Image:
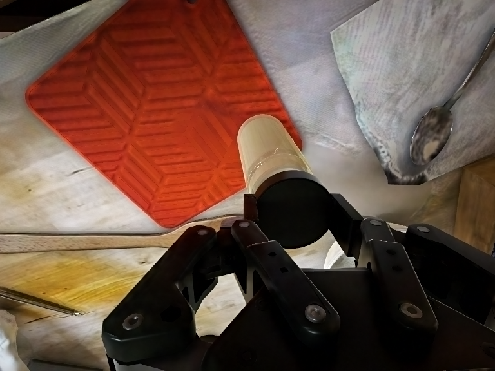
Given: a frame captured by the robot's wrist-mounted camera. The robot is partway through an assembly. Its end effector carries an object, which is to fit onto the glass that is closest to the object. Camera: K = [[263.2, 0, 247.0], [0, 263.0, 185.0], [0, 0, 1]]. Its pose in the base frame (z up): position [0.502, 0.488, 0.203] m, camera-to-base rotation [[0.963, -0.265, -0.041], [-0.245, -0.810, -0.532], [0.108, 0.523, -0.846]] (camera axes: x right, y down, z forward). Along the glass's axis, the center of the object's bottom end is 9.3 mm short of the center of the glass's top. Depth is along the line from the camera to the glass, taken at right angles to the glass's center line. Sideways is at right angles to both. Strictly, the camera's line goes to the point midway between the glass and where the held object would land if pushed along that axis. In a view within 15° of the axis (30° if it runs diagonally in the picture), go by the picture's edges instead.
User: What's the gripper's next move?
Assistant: Tilt the object's tail end 9° away from the viewer, pivoting on its leading end. Shift the object 0.004 m toward the viewer. Then slide it straight on.
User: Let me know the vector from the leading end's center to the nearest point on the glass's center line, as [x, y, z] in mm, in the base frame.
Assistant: [-1.0, 3.6, 0.0]
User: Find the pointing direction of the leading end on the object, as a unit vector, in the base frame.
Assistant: [0.05, -0.14, -0.99]
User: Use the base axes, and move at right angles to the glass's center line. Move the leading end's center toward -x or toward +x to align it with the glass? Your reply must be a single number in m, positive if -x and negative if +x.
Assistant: 0.001
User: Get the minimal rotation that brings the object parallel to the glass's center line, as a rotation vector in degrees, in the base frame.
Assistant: [8, 3, 0]
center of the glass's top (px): [284, 194]
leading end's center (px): [290, 206]
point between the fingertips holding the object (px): [289, 206]
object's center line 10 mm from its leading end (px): [293, 214]
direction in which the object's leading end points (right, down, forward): [-0.03, -0.41, 0.91]
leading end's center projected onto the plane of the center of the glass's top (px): [286, 197]
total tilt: 9°
